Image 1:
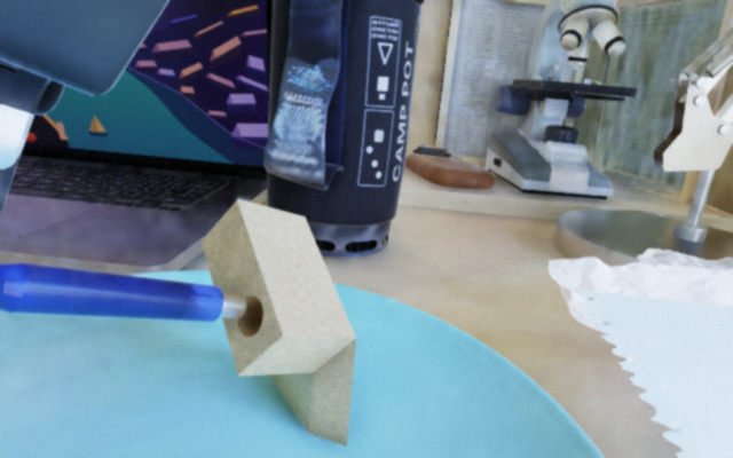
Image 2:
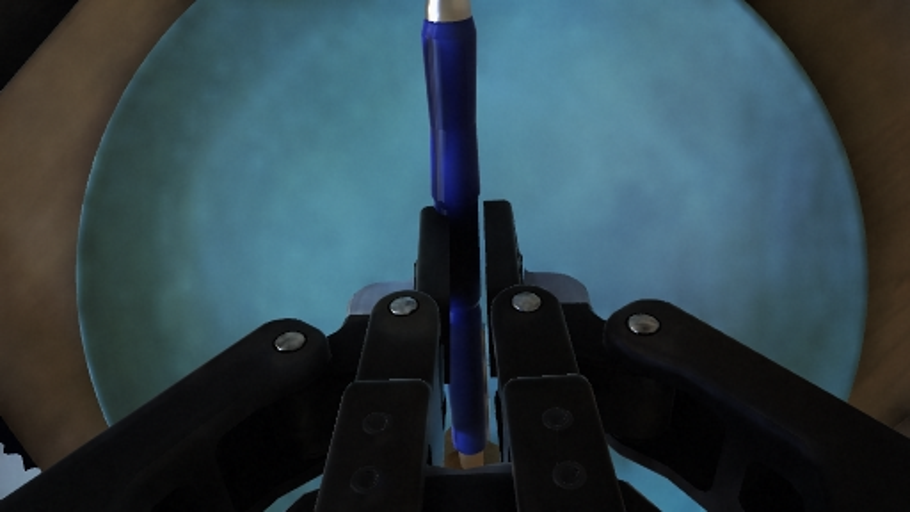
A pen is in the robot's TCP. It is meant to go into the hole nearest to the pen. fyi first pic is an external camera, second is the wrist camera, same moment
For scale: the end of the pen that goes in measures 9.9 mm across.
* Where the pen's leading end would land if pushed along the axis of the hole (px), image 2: x=472, y=468

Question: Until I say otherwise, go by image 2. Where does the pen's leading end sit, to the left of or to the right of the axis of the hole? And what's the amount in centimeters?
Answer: Right, 0.25 cm

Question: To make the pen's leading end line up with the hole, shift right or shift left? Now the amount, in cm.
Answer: Left, 0.25 cm
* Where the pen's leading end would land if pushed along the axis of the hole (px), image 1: x=246, y=306
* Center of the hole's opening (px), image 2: x=463, y=464
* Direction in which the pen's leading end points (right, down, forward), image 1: [0.64, 0.18, 0.75]

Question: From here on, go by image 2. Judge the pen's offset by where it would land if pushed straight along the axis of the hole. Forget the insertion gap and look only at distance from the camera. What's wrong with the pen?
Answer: Too close to the camera.

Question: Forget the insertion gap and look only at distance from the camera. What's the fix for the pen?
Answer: Move it away from the camera.

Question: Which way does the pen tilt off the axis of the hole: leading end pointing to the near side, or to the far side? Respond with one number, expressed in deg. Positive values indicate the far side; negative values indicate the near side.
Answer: 0
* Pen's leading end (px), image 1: x=241, y=306
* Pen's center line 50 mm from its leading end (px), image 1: x=43, y=291
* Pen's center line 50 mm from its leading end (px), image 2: x=464, y=327
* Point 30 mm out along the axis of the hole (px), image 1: x=147, y=309

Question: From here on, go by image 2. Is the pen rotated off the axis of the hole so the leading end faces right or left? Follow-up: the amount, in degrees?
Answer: 0 degrees
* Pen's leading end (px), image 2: x=472, y=463
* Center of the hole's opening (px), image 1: x=249, y=316
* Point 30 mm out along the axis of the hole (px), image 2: x=458, y=388
